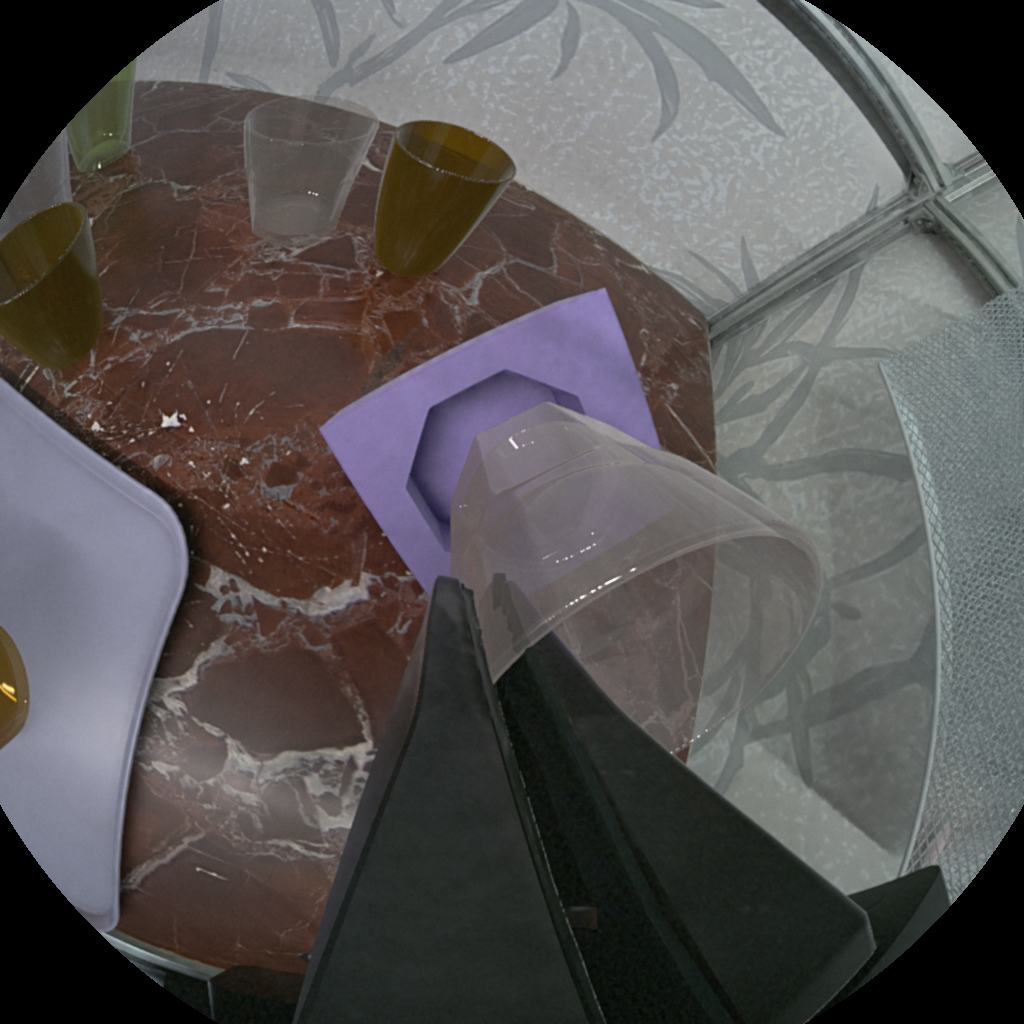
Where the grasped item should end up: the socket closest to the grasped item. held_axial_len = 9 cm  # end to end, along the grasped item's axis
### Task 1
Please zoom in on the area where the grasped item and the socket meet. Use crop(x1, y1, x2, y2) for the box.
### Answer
crop(240, 210, 820, 790)
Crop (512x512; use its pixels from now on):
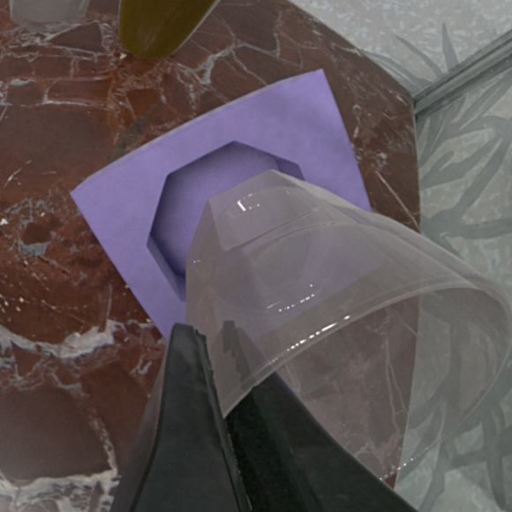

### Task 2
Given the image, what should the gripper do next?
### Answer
Swing the grasped item's rear end 9 deg toward the top of the picture, pivoting on its leading end. Move the grasped item 10 mm to the left and 5 mm toward the top of the picture. Then push it straight in.
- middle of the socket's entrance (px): (238, 233)
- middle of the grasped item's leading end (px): (266, 246)
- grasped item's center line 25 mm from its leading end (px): (287, 279)
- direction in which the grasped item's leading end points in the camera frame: [-0.23, -0.51, 0.83]
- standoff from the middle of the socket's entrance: 5 mm
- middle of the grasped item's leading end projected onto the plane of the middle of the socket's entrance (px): (262, 242)
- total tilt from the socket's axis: 9 deg
